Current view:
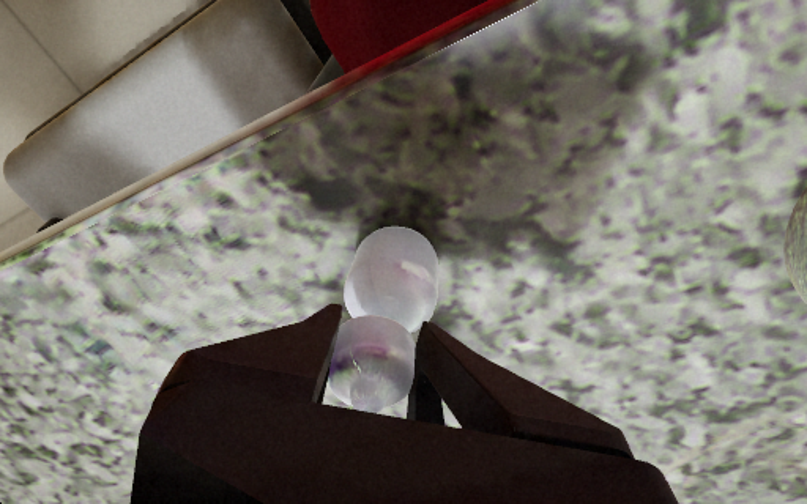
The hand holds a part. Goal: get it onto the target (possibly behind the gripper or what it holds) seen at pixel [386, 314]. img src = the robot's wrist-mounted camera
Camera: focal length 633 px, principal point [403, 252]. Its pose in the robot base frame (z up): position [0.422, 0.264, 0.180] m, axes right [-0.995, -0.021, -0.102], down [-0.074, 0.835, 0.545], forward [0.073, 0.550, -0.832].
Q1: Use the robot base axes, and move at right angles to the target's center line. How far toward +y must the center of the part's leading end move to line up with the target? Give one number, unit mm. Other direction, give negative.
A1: 7
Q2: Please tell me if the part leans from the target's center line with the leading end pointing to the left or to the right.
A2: Left
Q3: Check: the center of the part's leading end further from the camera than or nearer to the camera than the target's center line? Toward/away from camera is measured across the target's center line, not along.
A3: Nearer
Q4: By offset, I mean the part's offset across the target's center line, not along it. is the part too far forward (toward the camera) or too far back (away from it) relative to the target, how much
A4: too far forward, 7 mm
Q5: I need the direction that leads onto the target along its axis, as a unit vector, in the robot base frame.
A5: [0.00, 0.00, -1.00]
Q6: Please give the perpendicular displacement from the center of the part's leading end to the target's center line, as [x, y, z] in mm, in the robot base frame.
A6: [-0.8, 7.3, 0.0]
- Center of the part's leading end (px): [373, 345]
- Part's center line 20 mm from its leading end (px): [368, 402]
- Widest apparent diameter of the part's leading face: 85 px
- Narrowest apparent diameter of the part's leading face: 63 px
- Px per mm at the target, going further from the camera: 2.6
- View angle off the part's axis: 43°
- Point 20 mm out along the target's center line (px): [377, 360]
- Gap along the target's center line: 22 mm
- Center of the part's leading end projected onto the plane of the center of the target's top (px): [384, 295]
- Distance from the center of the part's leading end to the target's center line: 7 mm
